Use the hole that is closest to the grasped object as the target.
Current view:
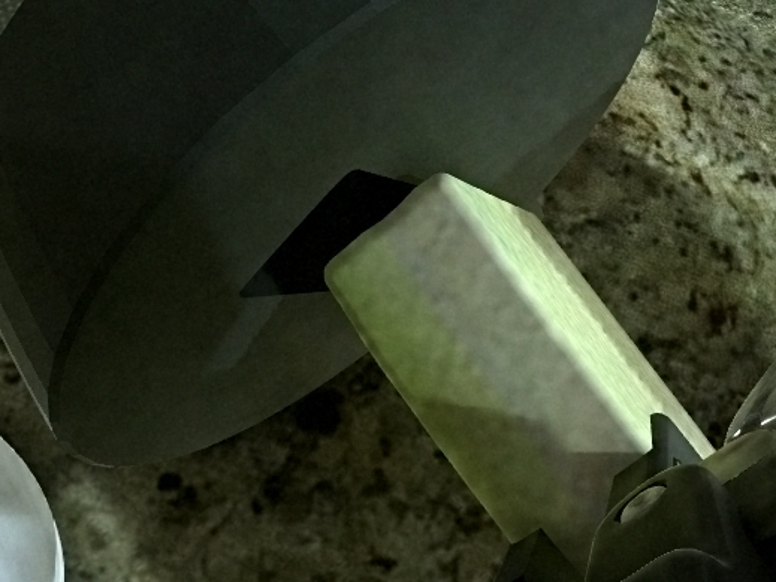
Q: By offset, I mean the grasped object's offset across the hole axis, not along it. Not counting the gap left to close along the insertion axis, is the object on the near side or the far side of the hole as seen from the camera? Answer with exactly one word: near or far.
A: far
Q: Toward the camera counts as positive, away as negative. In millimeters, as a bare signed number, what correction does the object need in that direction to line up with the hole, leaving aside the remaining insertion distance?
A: 8
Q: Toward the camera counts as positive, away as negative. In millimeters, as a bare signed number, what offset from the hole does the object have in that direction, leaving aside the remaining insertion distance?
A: -8
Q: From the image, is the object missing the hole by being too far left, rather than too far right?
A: No
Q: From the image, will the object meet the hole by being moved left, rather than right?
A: Yes
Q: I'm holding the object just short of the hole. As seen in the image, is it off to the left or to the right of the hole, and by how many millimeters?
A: To the right, 7 mm
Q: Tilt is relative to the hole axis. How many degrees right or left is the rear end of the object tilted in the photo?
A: 6° left.
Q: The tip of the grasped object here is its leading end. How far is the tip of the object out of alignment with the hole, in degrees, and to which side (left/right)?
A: 6 degrees, right
